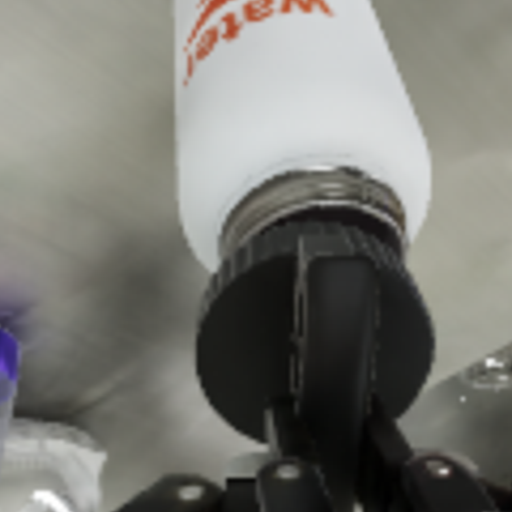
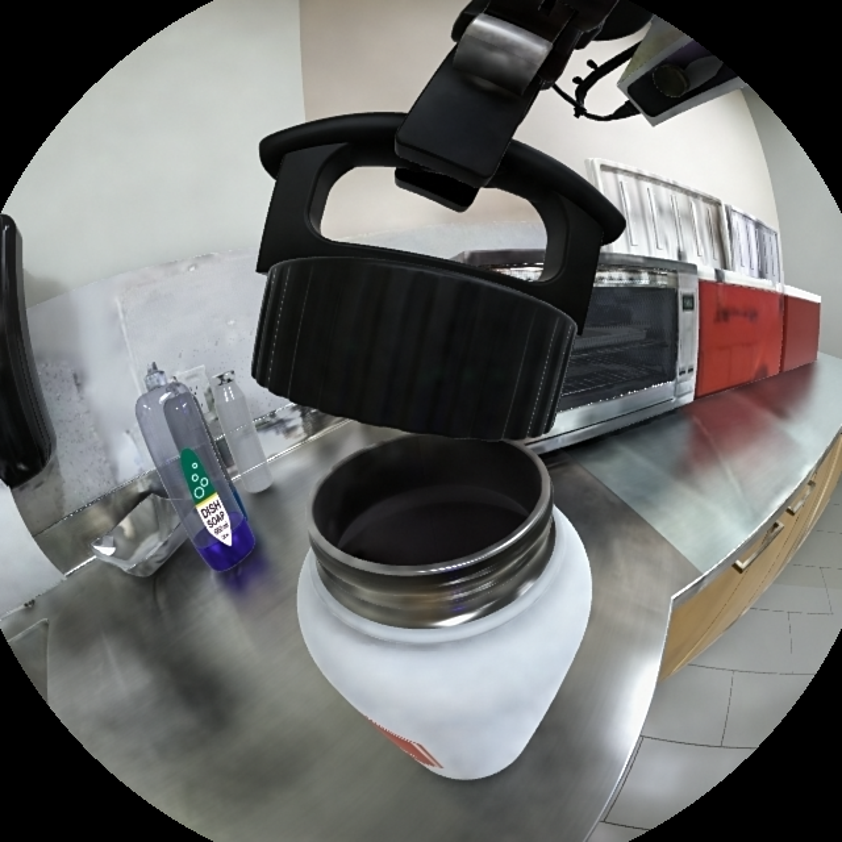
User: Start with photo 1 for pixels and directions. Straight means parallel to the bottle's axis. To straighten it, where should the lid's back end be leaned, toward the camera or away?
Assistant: It should be leaned away from the camera.
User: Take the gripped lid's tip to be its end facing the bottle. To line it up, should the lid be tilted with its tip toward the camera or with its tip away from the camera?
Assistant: Tilt it 20.6° with its tip toward the camera.
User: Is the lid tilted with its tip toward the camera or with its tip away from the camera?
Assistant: It's tilted 20.6° with its tip away from the camera.
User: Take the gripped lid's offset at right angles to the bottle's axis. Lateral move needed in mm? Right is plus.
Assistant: 6 mm
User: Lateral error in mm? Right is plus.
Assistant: -6 mm
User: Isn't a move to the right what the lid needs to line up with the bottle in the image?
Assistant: Yes
